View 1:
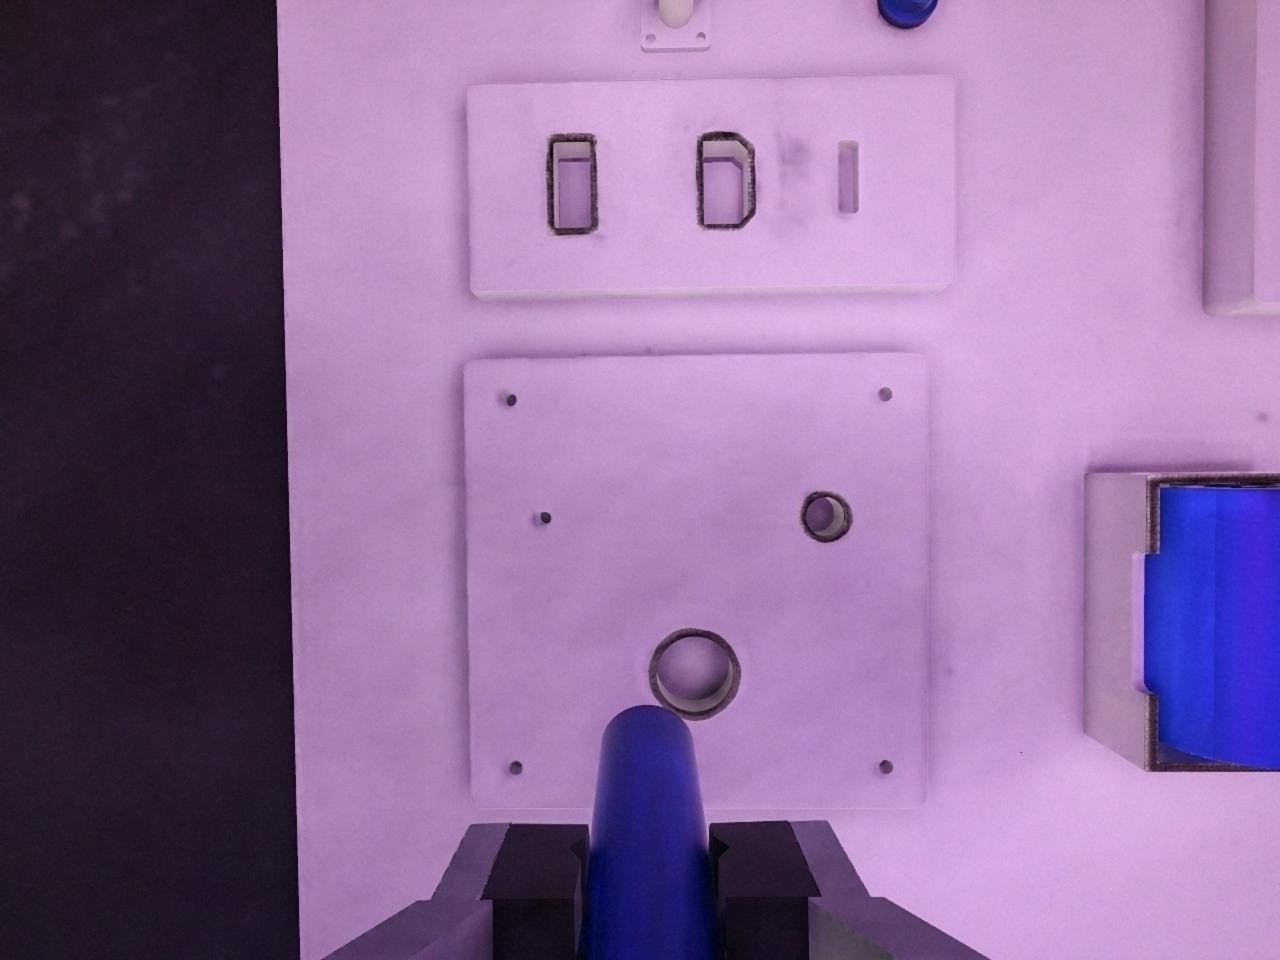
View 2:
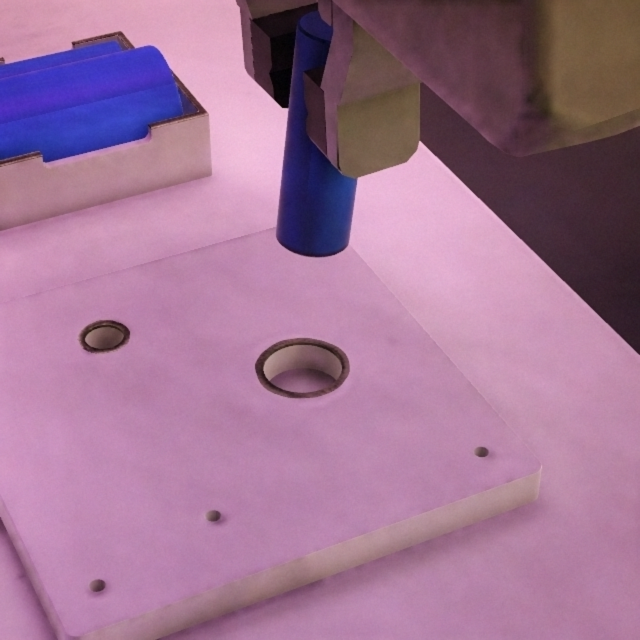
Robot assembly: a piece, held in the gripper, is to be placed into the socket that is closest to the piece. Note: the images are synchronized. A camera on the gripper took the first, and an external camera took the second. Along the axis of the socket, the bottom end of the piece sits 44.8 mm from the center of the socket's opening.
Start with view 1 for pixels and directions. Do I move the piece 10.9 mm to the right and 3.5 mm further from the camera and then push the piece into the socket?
Not yet. Swing the piece's tail end 7 degrees nearer to the camera, pivoting on its leading end. Then make that move, and slide it straight in.
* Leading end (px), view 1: (647, 746)
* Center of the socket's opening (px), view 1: (694, 674)
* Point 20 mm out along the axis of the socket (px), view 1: (701, 706)
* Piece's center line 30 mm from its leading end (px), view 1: (649, 882)
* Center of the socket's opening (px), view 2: (302, 367)
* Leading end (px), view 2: (312, 238)
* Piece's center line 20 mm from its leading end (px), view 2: (322, 156)
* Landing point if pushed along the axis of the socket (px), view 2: (313, 397)
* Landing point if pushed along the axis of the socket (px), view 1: (648, 664)
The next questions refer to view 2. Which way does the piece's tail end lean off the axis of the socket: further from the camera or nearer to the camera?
Further
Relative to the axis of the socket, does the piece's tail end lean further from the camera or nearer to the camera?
Further
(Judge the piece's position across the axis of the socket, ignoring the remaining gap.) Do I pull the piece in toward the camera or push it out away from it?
Push it out away from the camera, 11.2 mm.
